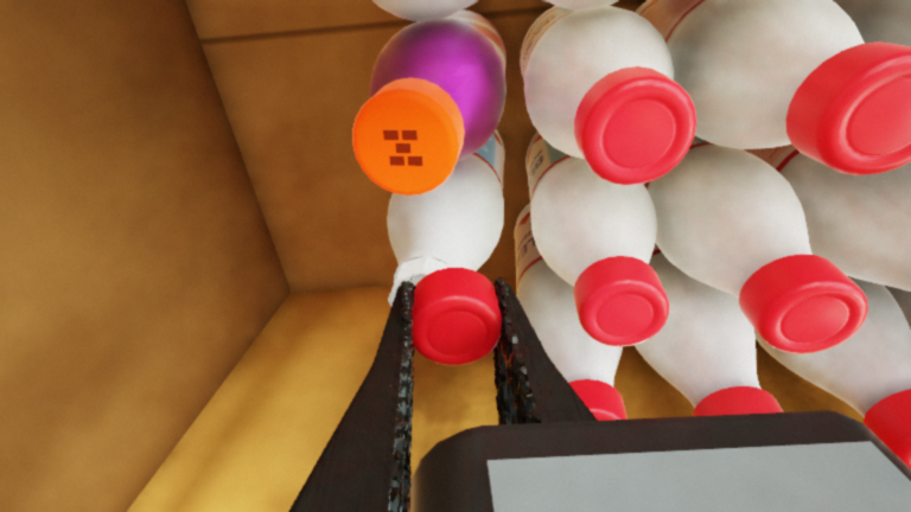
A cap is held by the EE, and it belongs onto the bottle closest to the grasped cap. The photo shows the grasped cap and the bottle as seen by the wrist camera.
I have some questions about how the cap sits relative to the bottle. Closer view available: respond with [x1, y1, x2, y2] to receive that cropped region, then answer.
[360, 200, 560, 400]
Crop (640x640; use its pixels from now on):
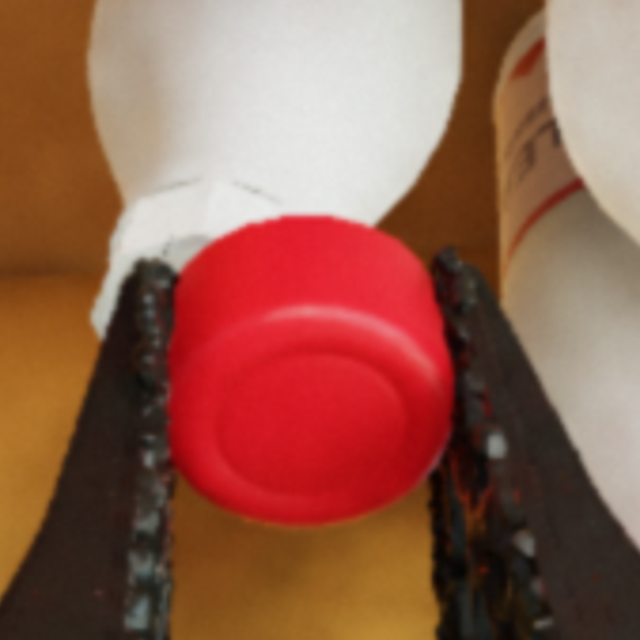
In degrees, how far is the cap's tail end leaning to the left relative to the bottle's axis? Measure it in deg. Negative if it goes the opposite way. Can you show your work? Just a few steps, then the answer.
Leading end at (300, 332)
10 mm back along its center line: (307, 397)
If it were straight, that would be at (289, 396)
The difference has a component of 17.4 px to the right
At about 10.33 px/mm, that's 17.4 / 10.33 = 1.7 mm
Its tail end leans asin(1.7 / 10) = 10° that way, so its leading end points to the left
Answer: -10
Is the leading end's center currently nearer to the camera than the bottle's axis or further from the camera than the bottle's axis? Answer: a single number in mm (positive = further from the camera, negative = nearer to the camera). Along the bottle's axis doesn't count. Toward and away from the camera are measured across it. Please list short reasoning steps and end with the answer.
Leading end at (300, 332), bottle at (201, 327)
Gap along the axis ≈ 3.1 mm
Pushed straight on, it lands at (303, 314)
Its miss has a component of 35.2 px nearer to the camera
Scale that way ≈ 7.46 px/mm
Offset = 35.2 / 7.46 = 4.7 mm
Answer: -4.7
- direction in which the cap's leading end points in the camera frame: [-0.07, -0.54, 0.84]
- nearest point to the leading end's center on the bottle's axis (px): (196, 345)
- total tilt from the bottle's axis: 10°
